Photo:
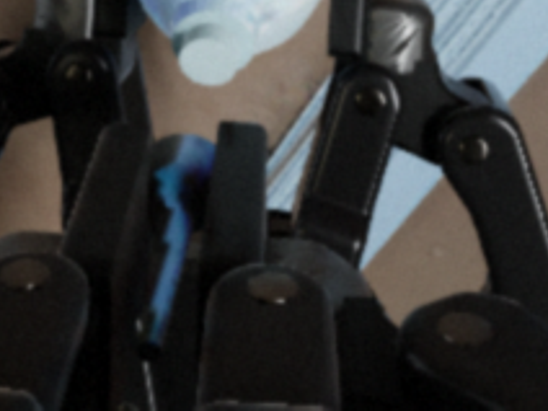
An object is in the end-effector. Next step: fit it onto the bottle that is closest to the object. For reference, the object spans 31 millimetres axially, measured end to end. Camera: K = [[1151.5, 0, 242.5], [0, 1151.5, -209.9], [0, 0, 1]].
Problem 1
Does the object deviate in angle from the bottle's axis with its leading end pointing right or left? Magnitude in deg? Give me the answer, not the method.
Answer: 0 degrees
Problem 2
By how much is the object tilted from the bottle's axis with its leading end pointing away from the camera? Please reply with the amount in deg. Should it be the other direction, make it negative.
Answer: +8
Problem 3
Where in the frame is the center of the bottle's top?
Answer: (208, 62)
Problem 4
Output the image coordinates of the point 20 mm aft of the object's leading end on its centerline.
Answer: (163, 276)
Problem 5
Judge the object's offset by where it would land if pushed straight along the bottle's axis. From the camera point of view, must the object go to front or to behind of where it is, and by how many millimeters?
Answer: To front, 4 mm
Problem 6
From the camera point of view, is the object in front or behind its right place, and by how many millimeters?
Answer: Behind, 4 mm
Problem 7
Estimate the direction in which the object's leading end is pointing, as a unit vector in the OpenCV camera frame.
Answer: [0.09, -0.32, 0.94]
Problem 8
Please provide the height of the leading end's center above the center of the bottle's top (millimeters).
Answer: 19
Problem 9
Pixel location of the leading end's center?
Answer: (185, 173)
